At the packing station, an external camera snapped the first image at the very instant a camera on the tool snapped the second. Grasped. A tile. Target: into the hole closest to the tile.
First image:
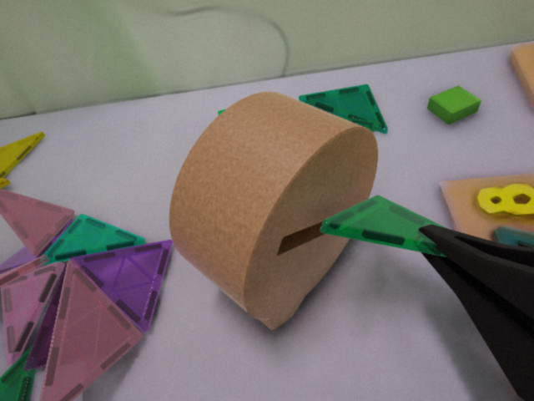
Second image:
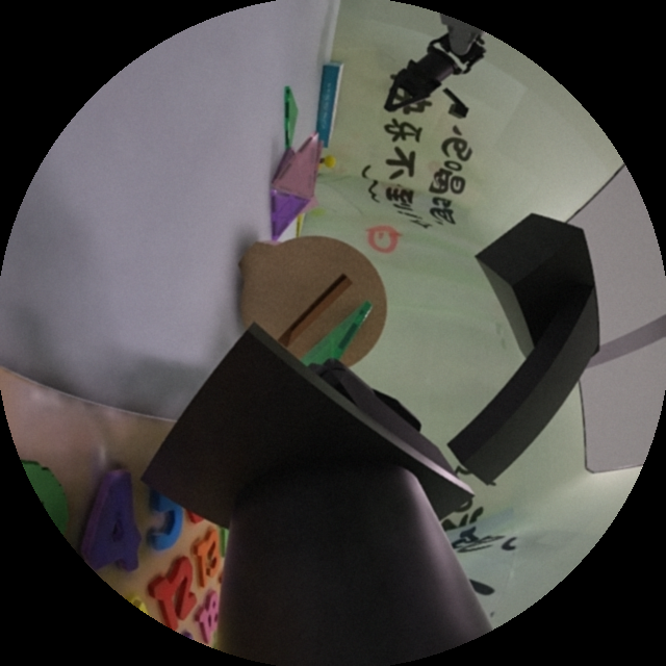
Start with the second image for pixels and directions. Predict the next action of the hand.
Tilt the tile's tail end 2° right and 2° to the near side, pivoting on its leading end. Shift the tile 16.4 mm left and 11.8 mm to the near side. Then guide it straight in.
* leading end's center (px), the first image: (352, 209)
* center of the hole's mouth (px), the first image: (320, 229)
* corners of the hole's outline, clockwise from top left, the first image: (282, 237), (354, 209), (347, 223), (276, 256)
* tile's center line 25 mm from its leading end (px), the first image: (398, 233)
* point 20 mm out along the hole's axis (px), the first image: (351, 248)
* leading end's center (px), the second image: (333, 333)
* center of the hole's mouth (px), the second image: (312, 312)
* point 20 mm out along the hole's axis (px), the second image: (311, 321)
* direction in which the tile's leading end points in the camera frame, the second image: [0.01, -0.43, 0.90]
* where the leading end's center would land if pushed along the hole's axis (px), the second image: (333, 327)
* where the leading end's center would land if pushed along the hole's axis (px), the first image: (330, 198)

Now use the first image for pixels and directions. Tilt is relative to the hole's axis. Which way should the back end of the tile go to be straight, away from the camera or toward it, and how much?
Toward the camera, 3 degrees.

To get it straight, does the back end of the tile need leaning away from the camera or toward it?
Toward the camera
